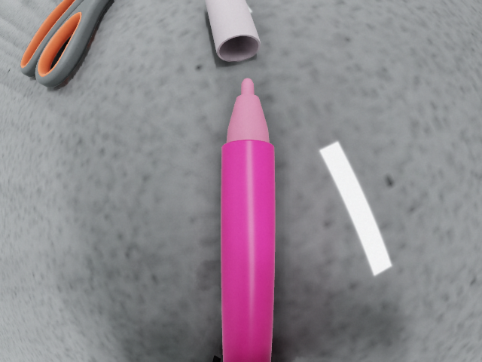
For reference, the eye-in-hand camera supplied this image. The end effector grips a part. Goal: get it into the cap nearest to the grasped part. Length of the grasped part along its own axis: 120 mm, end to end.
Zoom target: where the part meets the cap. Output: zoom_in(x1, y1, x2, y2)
zoom_in(130, 10, 300, 180)
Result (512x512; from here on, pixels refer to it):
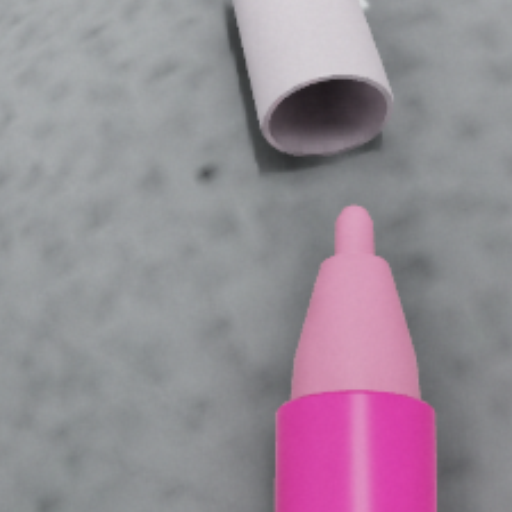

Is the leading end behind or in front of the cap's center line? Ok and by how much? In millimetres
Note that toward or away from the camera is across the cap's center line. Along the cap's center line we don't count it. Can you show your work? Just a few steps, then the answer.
Leading end at (354, 211), cap at (328, 118)
Gap along the axis ≈ 15.1 mm
Pushed straight in, it lands at (326, 108)
Its miss has a component of 9.6 px toward the viewer
Scale that way ≈ 5.05 px/mm
Offset = 9.6 / 5.05 = 1.9 mm
Answer: In front, 1.9 mm

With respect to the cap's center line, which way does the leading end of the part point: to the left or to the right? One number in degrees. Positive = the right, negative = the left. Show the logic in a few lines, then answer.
Leading end at (354, 211)
30 mm back along its center line: (356, 485)
If it were straight, that would be at (420, 477)
The difference has a component of 64.8 px to the left
At about 10.37 px/mm, that's 64.8 / 10.37 = 6.2 mm
Its back end leans asin(6.2 / 30) = 12° that way, so its leading end points to the right
Answer: 12

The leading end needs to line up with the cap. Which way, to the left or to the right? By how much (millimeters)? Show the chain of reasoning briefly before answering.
Leading end at (354, 211), cap at (328, 118)
Gap along the axis ≈ 15.1 mm
Pushed straight in, it lands at (326, 108)
Its miss has a component of 0.0 px to the left
Scale that way ≈ 8.51 px/mm
Offset = 0.0 / 8.51 = 0.0 mm
Answer: 0.0 mm
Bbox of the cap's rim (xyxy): [269, 78, 387, 153]
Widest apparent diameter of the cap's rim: 121 px
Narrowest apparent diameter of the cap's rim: 71 px
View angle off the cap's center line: 52°
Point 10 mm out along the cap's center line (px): (346, 183)
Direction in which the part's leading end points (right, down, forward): [0.00, -0.99, 0.11]
